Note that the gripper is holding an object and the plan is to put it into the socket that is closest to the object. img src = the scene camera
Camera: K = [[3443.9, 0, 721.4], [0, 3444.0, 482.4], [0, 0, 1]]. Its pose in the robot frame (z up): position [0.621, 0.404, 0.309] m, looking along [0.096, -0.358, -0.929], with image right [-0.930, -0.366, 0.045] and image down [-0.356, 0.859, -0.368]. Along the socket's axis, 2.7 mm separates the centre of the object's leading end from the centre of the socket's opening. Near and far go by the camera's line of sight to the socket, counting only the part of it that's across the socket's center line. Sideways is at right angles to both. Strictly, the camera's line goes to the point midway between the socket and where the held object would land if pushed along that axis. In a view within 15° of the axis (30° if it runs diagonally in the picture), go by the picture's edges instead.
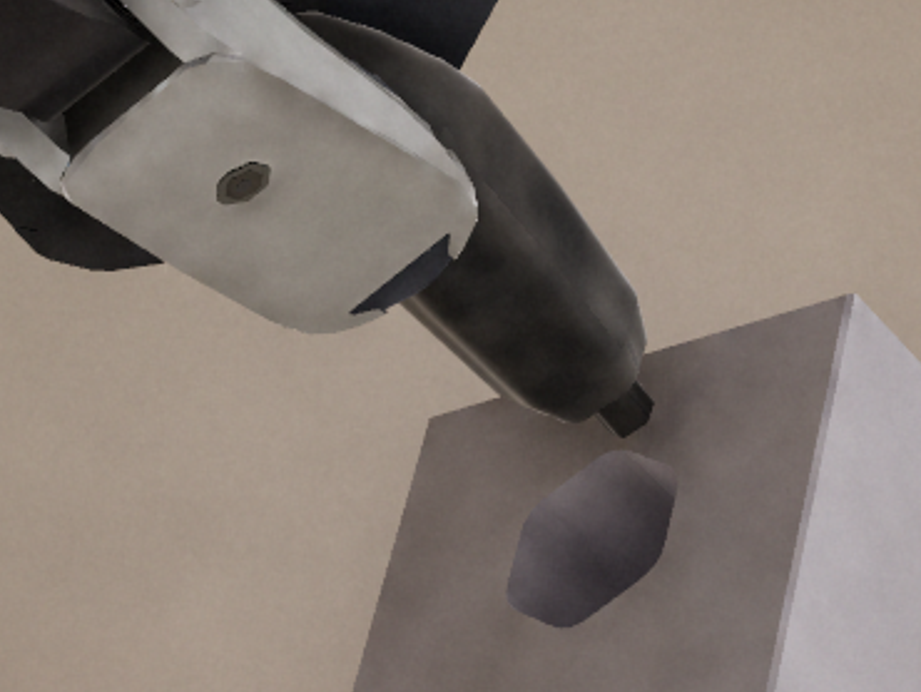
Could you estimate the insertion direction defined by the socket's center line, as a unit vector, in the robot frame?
[-0.67, 0.05, -0.74]
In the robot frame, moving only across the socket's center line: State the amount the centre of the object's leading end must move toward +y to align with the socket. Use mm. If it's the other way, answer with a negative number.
12.6
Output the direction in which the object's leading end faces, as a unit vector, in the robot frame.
[-0.64, 0.10, -0.77]
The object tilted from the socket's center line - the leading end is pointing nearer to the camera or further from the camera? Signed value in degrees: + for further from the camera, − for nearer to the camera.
1
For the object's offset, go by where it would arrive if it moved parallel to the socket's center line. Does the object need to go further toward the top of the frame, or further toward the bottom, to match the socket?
Further toward the bottom
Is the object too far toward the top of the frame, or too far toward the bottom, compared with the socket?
Too far toward the top
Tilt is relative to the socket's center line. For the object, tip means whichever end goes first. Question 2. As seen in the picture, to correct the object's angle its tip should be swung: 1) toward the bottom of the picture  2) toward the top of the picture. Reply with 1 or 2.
2
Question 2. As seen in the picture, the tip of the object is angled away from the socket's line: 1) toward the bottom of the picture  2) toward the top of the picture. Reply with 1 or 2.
1
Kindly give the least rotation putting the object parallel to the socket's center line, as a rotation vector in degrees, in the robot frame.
[-2, 2, 2]
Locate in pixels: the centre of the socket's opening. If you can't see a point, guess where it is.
[591, 537]
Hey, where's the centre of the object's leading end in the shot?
[630, 415]
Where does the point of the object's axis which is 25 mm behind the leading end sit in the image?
[489, 254]
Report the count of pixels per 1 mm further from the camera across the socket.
6.1
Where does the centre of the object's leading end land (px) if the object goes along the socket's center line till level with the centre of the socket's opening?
[646, 431]
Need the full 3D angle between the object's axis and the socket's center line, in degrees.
4°
